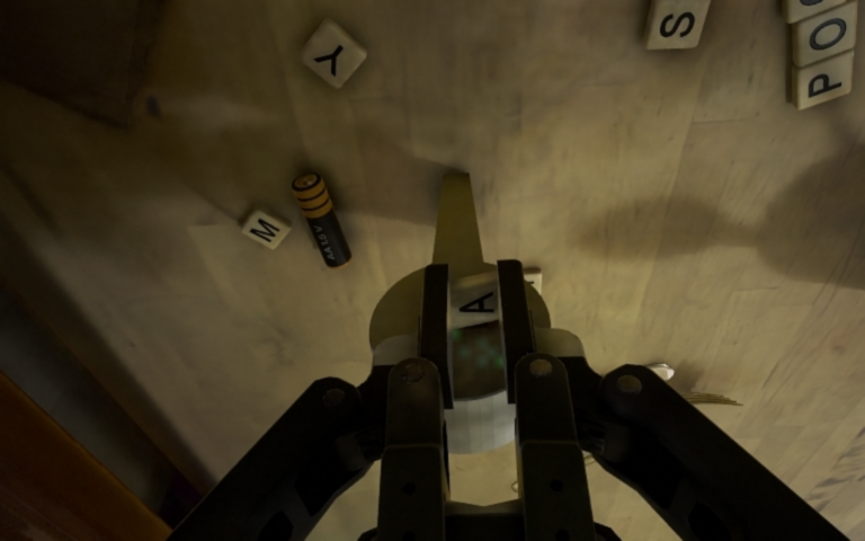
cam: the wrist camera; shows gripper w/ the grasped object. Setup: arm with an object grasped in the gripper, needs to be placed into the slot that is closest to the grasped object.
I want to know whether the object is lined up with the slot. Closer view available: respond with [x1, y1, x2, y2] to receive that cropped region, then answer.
[370, 180, 550, 360]
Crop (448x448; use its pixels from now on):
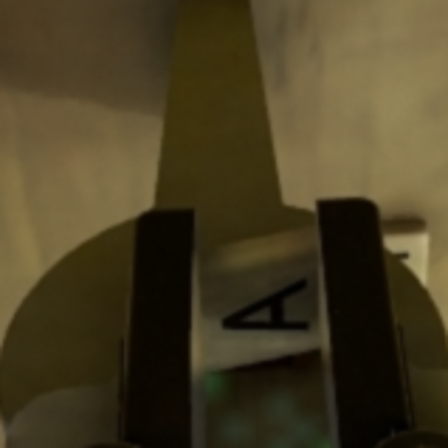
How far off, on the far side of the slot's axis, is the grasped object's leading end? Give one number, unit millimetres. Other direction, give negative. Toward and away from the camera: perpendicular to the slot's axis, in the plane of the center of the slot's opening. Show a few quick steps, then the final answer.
Leading end at (260, 350), slot at (220, 352)
Gap along the axis ≈ 3.5 mm
Pushed straight in, it lands at (261, 368)
Its miss has a component of 18.3 px toward the camera
Scale that way ≈ 5.78 px/mm
Offset = 18.3 / 5.78 = 3.2 mm
=> -3.2
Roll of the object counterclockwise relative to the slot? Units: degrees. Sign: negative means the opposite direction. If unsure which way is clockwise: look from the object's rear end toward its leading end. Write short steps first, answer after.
Across its leading end, its midline runs from (189, 366) to (330, 335)
Matched to the slot, that would run from (187, 353) to (333, 347)
So it's rolled about 13° counterclockwise
=> 13
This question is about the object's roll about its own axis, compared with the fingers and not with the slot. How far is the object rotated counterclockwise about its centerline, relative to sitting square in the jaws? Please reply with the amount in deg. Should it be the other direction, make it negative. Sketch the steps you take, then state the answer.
Across its leading end, its midline runs from (189, 366) to (330, 335)
Square in the fingers, that would run from (187, 353) to (333, 347)
So it's rolled about 13° counterclockwise
=> 13
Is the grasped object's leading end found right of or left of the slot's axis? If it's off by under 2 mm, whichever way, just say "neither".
right
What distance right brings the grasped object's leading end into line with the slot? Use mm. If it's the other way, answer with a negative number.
-5.3
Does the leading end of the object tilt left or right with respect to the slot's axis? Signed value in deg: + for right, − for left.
0
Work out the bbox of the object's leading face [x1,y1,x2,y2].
[185, 321, 335, 380]
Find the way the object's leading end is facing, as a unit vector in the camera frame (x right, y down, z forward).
[0.09, 0.69, 0.72]
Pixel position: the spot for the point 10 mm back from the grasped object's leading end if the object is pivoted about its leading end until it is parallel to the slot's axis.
(256, 299)
